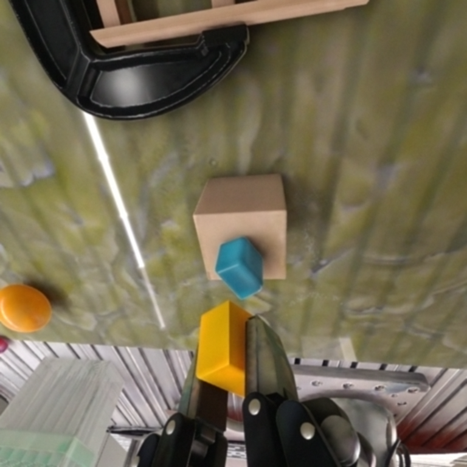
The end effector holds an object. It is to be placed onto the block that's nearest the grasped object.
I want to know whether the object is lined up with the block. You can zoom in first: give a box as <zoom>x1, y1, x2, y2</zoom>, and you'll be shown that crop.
<zoom>130, 180, 350, 400</zoom>
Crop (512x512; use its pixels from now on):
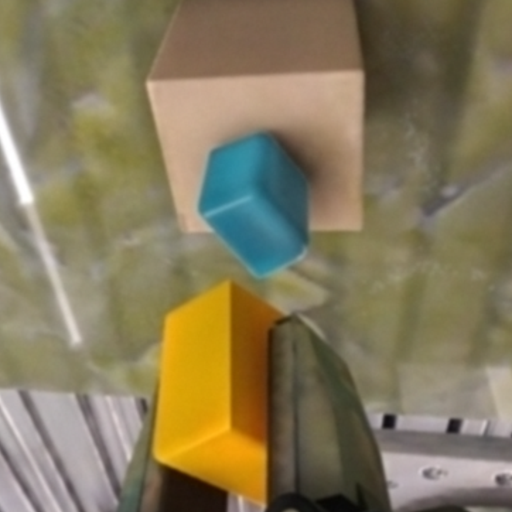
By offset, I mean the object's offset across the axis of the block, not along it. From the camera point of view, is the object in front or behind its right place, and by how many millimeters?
In front, 1.6 mm
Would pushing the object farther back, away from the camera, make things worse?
No
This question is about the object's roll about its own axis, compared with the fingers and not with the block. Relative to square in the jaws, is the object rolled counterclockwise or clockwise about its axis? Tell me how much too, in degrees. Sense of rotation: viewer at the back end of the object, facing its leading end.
counterclockwise, 6.2°
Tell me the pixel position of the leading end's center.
(247, 324)
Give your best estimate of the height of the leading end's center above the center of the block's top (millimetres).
27.6 mm
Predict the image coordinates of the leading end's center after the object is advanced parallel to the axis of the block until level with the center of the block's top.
(255, 235)
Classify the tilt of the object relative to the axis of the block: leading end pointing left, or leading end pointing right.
left
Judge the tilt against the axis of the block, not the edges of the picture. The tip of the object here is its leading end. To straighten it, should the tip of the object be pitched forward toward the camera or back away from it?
The tip should be pitched back away from the camera.
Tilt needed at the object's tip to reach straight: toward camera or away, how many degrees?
Away, 2.5°
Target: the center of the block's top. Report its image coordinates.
(257, 239)
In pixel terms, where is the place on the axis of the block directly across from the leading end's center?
(249, 329)
